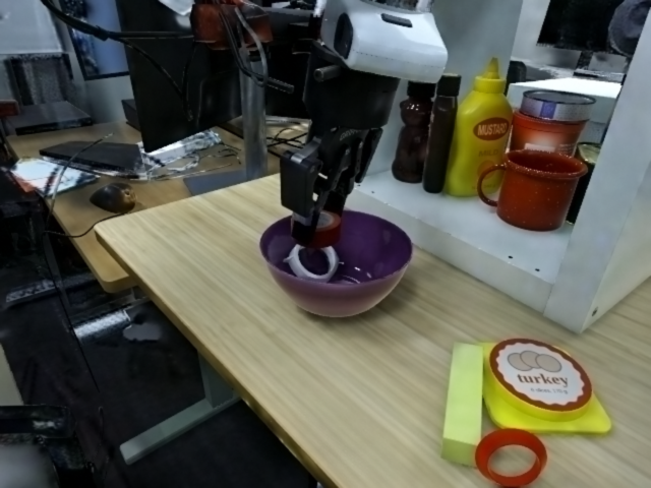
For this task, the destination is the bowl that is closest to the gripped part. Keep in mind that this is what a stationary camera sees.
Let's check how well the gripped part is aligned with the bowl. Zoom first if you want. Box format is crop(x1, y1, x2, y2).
crop(160, 60, 480, 380)
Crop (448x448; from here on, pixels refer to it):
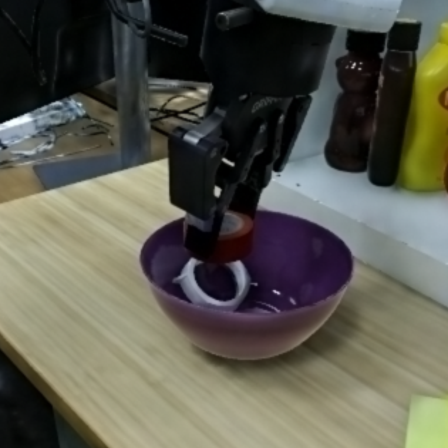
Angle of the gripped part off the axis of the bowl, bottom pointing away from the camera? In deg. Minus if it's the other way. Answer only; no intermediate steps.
1
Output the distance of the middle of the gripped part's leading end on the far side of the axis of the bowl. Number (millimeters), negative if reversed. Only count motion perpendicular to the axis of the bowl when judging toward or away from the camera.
6
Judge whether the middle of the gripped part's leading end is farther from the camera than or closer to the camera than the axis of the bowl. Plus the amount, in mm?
Farther, 6 mm
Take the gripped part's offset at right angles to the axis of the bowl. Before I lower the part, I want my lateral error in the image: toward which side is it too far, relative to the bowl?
The left.
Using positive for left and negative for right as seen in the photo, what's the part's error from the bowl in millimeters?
+21 mm
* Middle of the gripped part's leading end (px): (218, 246)
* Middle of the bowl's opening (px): (247, 253)
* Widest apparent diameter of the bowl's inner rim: 210 px
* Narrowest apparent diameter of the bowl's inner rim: 103 px
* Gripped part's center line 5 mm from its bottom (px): (218, 240)
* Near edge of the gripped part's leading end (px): (217, 264)
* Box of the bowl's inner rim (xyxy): [142, 209, 351, 312]
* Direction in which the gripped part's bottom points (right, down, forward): [-0.01, 0.87, 0.50]
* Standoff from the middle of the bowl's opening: 2 mm
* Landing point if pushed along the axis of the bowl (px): (218, 248)
